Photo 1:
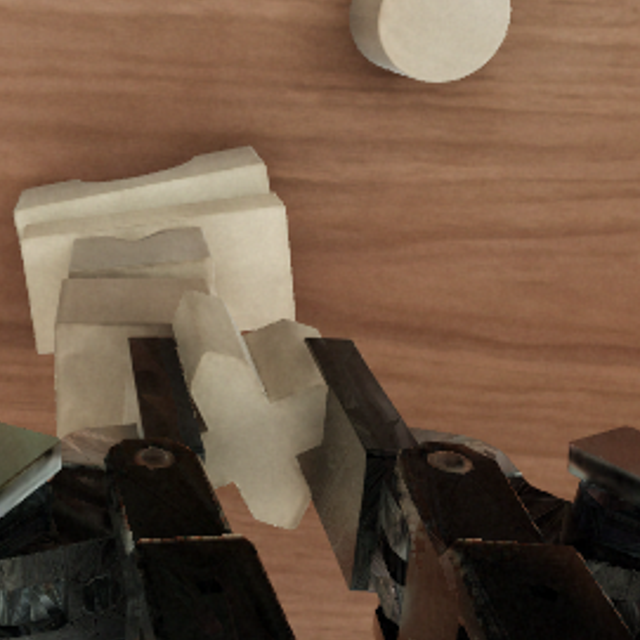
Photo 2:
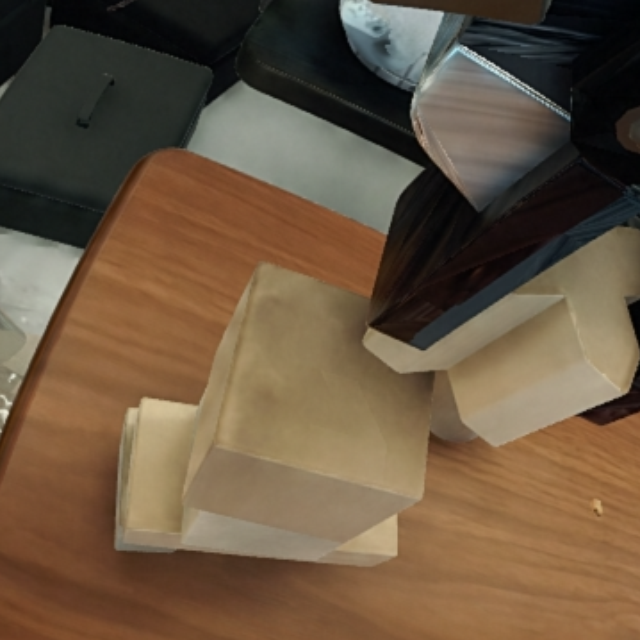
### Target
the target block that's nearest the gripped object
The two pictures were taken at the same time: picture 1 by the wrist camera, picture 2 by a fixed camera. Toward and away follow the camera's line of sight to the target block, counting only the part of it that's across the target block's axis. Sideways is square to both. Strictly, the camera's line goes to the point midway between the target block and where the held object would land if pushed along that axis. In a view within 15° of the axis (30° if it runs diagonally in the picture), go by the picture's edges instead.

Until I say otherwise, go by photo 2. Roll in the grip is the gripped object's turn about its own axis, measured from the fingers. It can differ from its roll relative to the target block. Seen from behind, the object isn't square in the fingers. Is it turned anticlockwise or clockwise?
clockwise

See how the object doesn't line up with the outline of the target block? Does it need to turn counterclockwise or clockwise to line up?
counterclockwise

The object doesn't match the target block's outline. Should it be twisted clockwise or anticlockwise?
anticlockwise

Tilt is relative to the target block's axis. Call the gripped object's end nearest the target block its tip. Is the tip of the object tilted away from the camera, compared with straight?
Yes

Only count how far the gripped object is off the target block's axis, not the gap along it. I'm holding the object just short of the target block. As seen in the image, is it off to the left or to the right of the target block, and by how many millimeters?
To the right, 8 mm

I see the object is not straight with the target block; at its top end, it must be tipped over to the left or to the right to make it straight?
It must be tipped to the left.

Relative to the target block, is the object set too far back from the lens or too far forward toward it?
Too far back from the lens, 15 mm.

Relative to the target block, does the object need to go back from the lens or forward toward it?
Forward toward the lens, 15 mm.

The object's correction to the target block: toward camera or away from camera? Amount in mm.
Toward camera, 15 mm.
